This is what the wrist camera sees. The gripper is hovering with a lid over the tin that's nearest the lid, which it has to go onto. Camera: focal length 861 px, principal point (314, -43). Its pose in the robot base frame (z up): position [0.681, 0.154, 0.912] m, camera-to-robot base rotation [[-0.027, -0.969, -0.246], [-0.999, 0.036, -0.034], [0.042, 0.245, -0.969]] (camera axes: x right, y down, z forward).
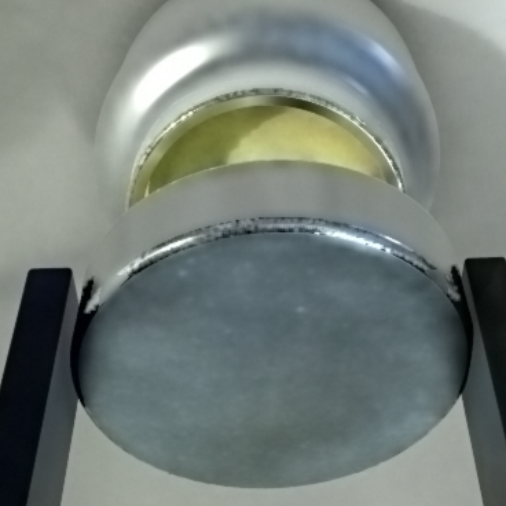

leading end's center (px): (274, 302)
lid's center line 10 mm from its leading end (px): (275, 353)
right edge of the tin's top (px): (410, 221)
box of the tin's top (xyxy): [124, 90, 410, 344]
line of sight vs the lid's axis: 50°
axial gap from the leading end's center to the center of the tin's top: 32.4 mm
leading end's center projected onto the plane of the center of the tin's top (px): (274, 202)

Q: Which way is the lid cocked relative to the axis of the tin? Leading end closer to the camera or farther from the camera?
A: closer

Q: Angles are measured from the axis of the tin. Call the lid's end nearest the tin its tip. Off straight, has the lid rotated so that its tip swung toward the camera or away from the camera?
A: Toward the camera

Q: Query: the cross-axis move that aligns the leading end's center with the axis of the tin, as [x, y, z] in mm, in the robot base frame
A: [-4.4, 1.7, 0.0]

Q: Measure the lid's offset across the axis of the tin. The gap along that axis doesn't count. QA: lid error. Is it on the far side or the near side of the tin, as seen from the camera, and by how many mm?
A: Near side, 4.5 mm

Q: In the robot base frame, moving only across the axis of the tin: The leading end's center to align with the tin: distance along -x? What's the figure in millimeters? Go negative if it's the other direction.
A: 4.4

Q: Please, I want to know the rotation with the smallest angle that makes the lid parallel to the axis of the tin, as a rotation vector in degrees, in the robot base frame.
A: [-1, 14, 0]

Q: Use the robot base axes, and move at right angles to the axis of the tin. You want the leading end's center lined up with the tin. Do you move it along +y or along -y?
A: +y

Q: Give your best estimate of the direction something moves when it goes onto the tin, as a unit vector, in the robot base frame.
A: [0.00, 0.00, -1.00]

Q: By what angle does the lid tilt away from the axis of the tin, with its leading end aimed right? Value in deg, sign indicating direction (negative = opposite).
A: -1

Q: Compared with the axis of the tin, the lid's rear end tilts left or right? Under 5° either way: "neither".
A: neither
